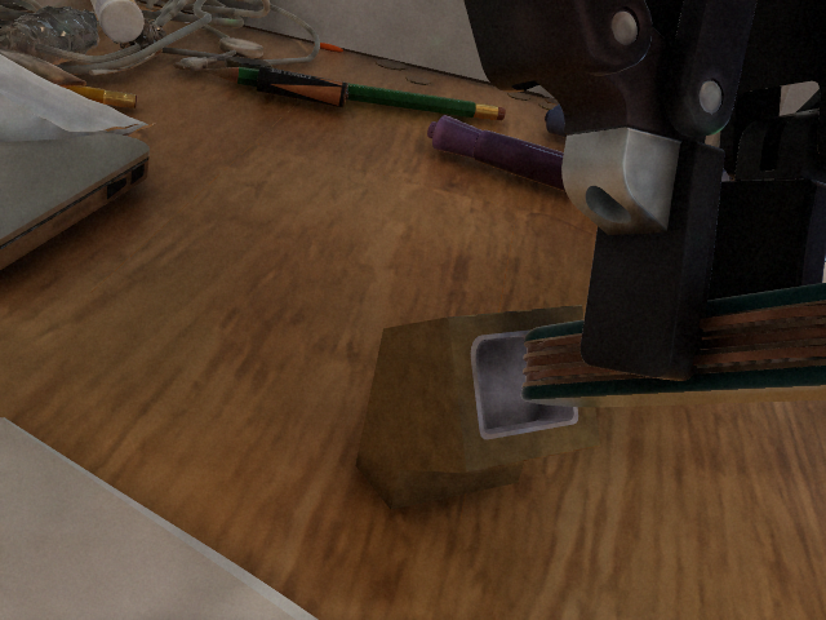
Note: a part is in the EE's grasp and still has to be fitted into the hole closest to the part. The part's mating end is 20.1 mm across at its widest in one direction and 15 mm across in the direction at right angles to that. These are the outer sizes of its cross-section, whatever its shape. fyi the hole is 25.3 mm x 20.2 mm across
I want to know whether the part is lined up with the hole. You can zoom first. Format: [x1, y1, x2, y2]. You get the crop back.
[346, 50, 826, 530]
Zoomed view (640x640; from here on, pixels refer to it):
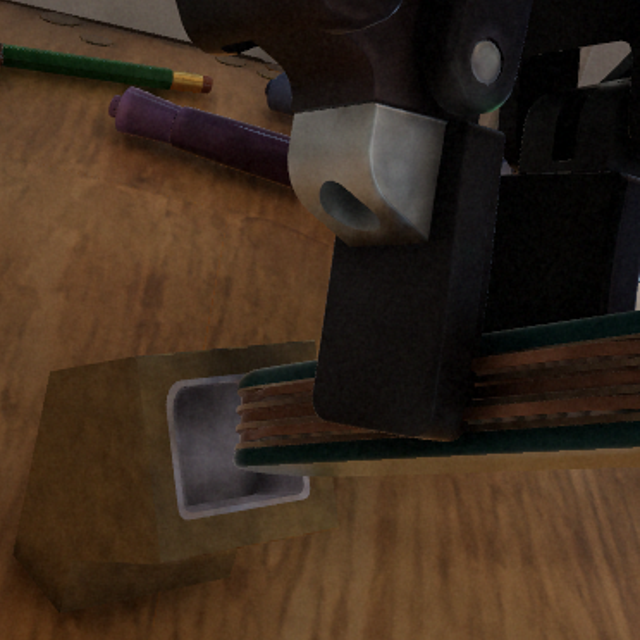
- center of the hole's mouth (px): (239, 441)
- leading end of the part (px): (260, 427)
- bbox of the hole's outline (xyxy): [169, 374, 305, 514]
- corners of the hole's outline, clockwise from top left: (169, 387), (290, 374), (305, 493), (185, 514)
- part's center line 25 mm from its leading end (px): (367, 417)
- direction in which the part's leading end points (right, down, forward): [-0.50, 0.11, 0.86]
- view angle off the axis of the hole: 38°
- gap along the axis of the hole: 5.8 mm
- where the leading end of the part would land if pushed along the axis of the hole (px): (238, 429)
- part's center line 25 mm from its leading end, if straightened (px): (371, 418)
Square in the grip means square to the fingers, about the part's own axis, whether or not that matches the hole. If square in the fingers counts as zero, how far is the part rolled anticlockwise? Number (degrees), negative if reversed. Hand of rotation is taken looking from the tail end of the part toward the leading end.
-1
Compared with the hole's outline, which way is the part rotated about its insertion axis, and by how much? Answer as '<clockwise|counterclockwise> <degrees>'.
clockwise 12
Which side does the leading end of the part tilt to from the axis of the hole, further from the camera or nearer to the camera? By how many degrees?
1° further
